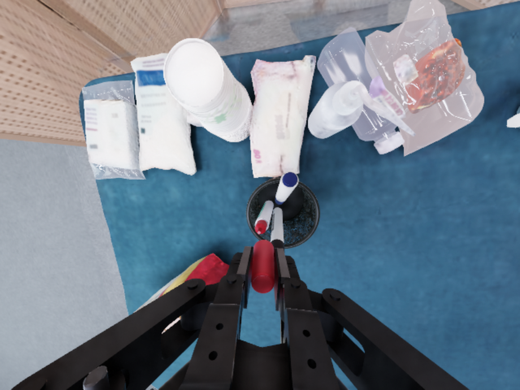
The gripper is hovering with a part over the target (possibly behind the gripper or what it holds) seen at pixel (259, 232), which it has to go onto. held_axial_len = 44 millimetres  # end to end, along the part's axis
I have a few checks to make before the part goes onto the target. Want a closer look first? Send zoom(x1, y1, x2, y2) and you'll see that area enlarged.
zoom(220, 200, 320, 300)
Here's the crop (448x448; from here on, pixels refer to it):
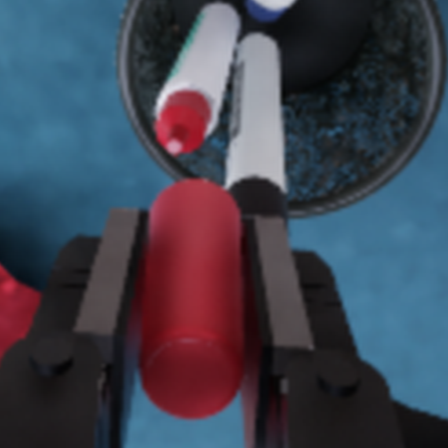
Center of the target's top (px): (174, 147)
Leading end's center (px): (195, 221)
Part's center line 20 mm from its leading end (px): (193, 279)
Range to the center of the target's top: 17.9 cm
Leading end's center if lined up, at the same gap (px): (158, 205)
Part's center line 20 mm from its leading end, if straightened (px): (185, 279)
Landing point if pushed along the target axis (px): (204, 160)

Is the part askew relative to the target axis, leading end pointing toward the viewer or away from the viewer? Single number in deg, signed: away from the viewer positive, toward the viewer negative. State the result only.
+0.8

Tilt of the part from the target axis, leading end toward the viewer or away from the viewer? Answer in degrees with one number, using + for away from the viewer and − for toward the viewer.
+0.8

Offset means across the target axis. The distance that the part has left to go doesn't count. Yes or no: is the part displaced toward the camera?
No

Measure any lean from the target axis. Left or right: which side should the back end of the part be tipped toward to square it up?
Left
